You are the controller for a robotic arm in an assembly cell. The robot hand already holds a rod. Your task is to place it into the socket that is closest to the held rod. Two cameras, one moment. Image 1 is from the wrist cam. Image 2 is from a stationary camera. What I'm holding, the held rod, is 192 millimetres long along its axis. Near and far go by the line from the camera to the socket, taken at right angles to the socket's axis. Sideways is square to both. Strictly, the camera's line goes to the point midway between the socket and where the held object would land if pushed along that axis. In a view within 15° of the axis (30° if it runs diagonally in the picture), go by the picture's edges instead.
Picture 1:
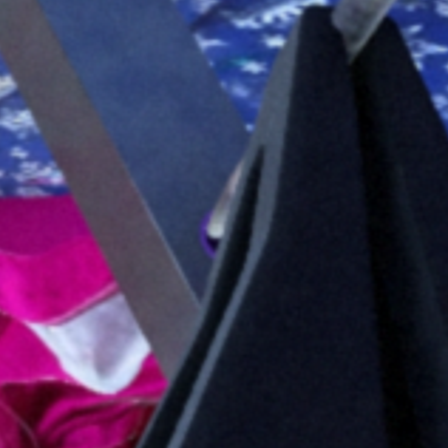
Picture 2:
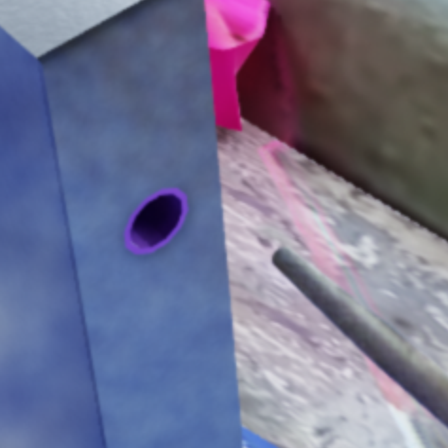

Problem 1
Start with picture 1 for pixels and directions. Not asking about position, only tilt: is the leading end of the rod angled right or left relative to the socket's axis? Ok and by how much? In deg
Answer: 0°

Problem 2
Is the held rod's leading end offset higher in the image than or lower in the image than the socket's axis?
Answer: lower

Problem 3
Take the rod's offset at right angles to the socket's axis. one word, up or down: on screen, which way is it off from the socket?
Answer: down

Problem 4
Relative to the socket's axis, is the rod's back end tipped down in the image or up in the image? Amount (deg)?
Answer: 0°

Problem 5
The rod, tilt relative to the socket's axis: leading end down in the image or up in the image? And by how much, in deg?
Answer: 0°
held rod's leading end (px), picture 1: x=214, y=231
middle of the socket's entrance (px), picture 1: x=229, y=234
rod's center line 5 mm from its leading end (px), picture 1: x=221, y=220
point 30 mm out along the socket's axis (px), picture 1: x=277, y=167
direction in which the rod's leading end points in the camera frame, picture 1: [-0.16, 0.48, 0.86]
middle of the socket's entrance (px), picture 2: x=156, y=221
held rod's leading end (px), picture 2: x=276, y=252
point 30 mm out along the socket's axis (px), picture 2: x=317, y=369
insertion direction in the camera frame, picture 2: [-0.52, -0.50, 0.69]
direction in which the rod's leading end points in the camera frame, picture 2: [-0.52, -0.50, 0.69]
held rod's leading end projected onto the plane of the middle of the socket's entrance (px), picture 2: x=201, y=186
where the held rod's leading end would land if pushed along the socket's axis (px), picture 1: x=195, y=259

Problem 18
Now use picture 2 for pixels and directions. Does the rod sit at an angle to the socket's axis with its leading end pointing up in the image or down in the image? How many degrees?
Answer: 0°
